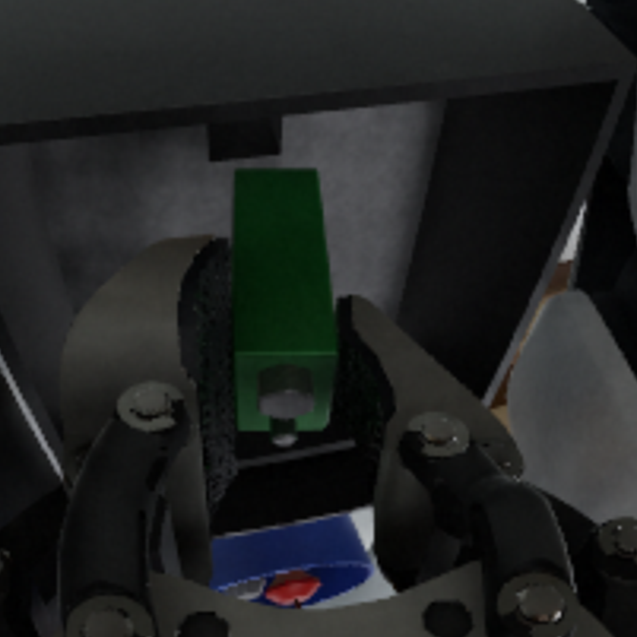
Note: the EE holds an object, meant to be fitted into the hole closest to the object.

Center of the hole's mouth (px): (245, 114)
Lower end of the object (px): (274, 212)
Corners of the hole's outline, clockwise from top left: (204, 68), (285, 61), (281, 154), (208, 163)
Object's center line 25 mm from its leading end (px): (278, 296)
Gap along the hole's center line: 35.8 mm
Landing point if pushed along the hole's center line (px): (247, 119)

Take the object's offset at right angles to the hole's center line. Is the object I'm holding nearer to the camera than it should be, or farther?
It's farther than it should be.

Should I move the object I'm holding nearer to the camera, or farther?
I should move it nearer.

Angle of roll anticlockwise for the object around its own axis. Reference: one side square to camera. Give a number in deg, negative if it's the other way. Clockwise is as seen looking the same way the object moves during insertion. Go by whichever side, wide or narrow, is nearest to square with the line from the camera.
-3

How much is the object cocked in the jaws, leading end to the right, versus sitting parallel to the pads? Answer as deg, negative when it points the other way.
0

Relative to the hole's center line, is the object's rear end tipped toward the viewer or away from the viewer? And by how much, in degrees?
3° toward

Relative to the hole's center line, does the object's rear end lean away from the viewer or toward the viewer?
Toward

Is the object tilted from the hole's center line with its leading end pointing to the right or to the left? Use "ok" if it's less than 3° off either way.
Right

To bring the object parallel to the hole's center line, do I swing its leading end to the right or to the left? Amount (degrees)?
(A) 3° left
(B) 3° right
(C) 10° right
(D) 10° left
D
